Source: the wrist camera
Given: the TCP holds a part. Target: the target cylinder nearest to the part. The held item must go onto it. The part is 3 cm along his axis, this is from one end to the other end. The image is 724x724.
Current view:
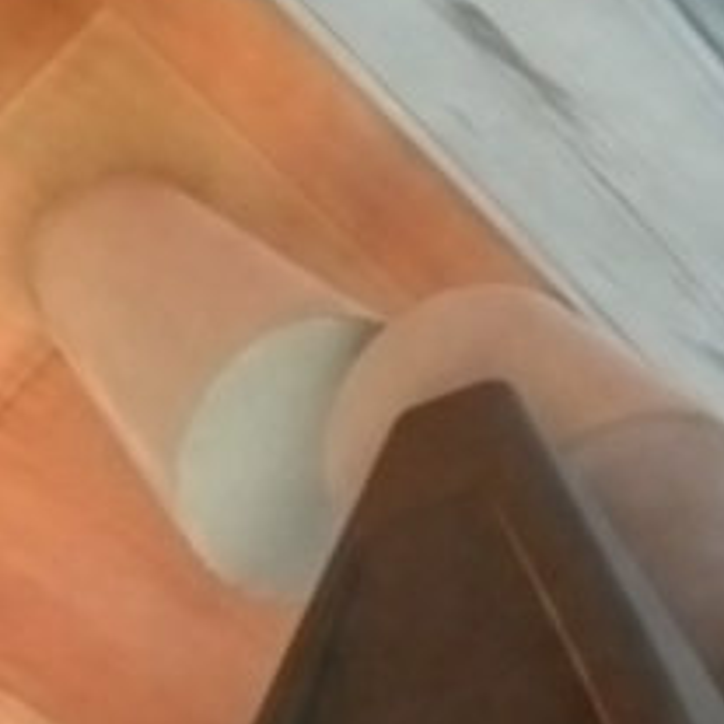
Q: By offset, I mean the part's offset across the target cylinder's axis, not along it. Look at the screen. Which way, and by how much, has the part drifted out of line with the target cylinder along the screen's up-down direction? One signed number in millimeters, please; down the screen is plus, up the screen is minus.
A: -6.2 mm

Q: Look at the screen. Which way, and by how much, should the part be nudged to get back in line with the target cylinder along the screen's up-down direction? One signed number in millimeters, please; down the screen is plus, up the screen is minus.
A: +6.2 mm

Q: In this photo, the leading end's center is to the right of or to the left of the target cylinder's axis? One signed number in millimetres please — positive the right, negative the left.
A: 9.3

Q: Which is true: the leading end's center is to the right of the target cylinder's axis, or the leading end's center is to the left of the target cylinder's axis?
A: right

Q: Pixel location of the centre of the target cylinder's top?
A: (321, 459)

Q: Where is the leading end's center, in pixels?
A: (473, 432)

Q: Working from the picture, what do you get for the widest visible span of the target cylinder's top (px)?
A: 309

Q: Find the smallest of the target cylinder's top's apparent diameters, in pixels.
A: 259

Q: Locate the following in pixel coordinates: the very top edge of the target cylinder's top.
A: (319, 313)

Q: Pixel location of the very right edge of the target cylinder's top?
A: (454, 434)

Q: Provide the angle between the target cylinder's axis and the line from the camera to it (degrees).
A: 29

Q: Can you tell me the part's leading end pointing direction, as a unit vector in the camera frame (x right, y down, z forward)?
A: [-0.39, -0.18, 0.90]

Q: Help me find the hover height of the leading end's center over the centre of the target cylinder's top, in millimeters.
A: 15.1

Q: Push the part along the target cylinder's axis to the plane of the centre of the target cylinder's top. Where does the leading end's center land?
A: (406, 384)
